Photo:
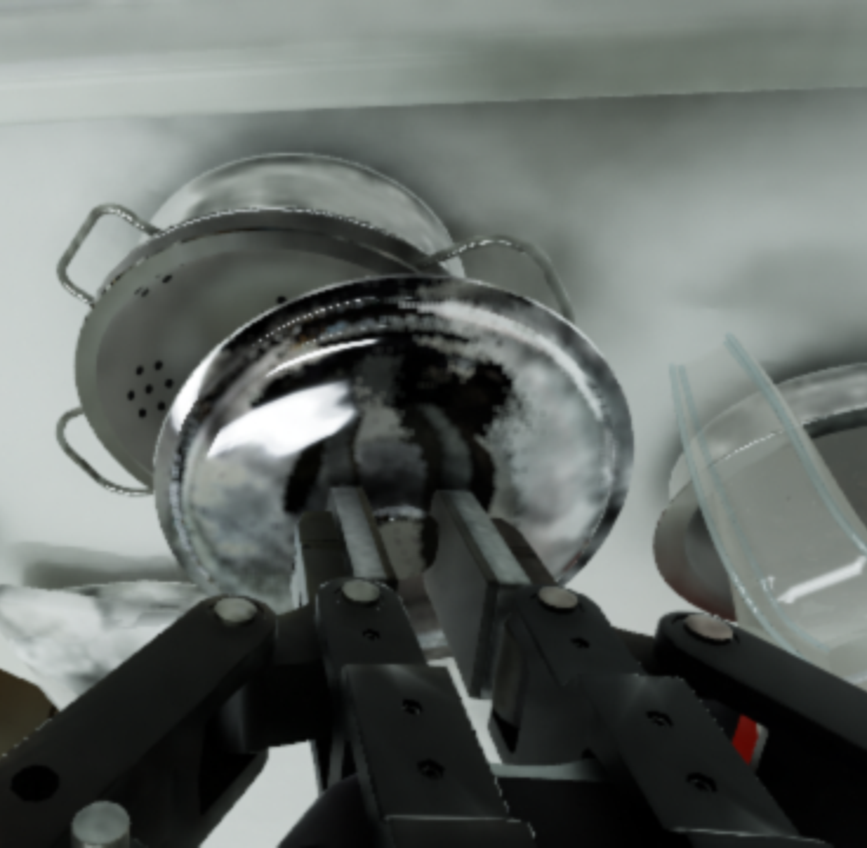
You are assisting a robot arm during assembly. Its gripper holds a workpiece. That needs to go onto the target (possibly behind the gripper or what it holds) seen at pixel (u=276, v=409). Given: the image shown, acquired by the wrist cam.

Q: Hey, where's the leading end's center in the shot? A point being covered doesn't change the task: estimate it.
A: (385, 489)
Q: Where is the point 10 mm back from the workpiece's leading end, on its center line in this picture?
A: (392, 520)
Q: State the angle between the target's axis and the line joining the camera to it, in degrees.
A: 45.4
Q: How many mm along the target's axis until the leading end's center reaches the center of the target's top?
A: 26.5 mm
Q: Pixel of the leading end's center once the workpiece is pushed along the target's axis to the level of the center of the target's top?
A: (387, 401)
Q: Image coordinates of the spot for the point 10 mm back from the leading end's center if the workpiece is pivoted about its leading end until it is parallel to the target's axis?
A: (384, 528)
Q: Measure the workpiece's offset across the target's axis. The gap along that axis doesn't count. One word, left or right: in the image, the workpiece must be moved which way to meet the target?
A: left
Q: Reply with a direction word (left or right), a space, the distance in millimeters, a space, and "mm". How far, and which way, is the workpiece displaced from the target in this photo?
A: right 25.4 mm
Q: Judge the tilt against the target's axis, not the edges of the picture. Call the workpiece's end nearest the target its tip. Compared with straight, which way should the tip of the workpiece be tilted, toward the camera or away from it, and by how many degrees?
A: Toward the camera, 13.0°
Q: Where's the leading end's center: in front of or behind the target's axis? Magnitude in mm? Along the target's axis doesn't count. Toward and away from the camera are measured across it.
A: 5.7 mm in front
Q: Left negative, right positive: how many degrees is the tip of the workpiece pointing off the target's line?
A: -7.5°
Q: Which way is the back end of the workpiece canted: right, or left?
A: It's canted right.
